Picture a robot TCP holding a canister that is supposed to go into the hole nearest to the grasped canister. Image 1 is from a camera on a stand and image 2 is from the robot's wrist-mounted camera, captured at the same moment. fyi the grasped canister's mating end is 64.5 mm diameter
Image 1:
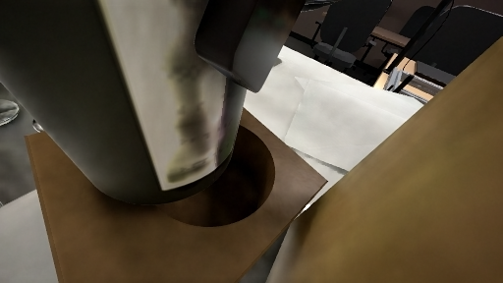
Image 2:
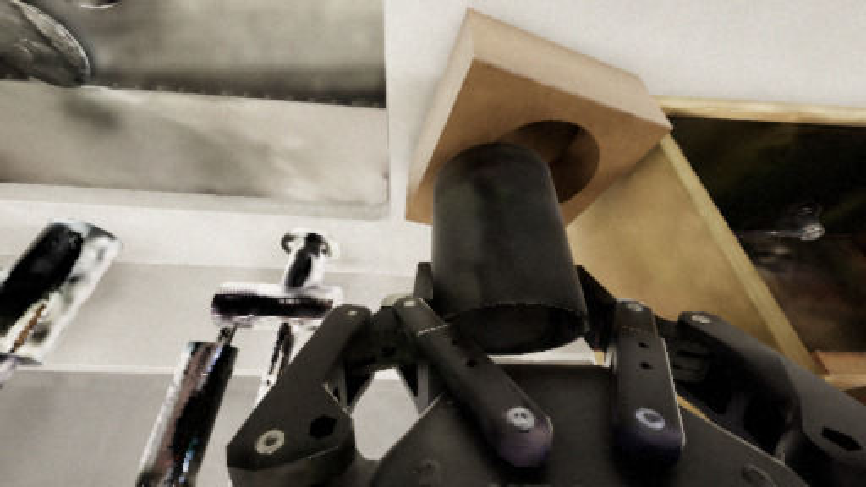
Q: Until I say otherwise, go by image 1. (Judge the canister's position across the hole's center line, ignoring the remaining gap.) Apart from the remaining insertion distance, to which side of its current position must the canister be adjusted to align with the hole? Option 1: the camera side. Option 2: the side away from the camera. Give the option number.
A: 1

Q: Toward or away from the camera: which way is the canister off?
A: Away from the camera

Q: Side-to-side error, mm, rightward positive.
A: -22 mm

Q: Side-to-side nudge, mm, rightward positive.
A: 22 mm
